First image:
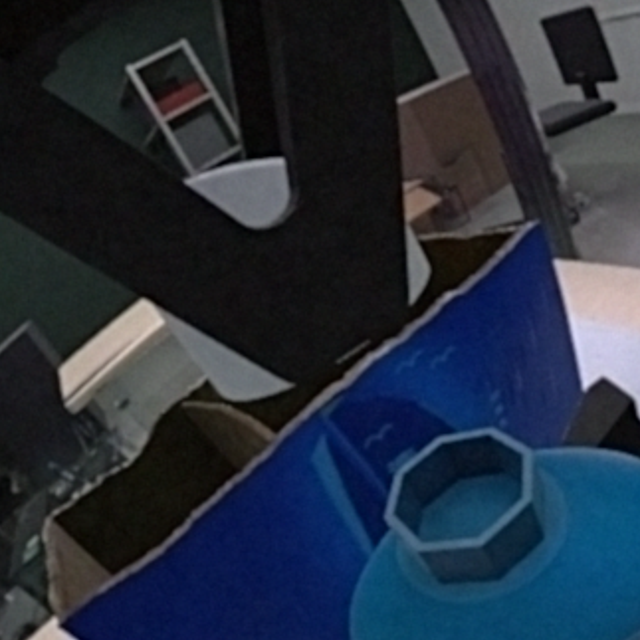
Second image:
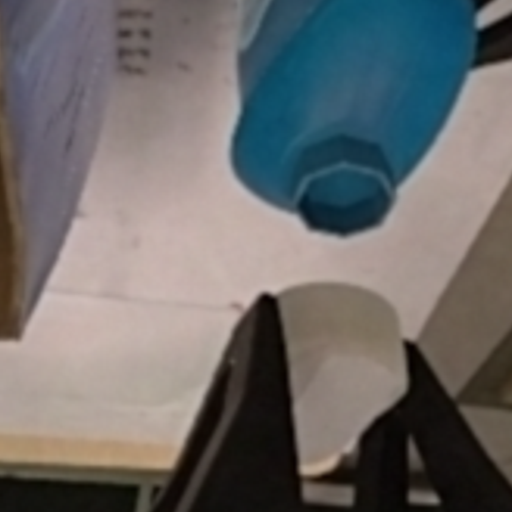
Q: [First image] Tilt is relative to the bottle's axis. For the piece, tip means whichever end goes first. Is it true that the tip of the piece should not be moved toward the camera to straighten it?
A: Yes
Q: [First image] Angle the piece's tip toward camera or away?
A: away
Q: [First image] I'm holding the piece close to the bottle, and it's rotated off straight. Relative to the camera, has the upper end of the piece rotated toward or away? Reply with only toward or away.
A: away
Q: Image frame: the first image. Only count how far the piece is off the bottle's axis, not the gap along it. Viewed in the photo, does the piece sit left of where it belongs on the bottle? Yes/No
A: Yes
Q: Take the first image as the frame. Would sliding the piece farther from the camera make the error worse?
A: Yes
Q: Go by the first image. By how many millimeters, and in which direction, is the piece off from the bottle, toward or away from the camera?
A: 3.1 mm away from the camera
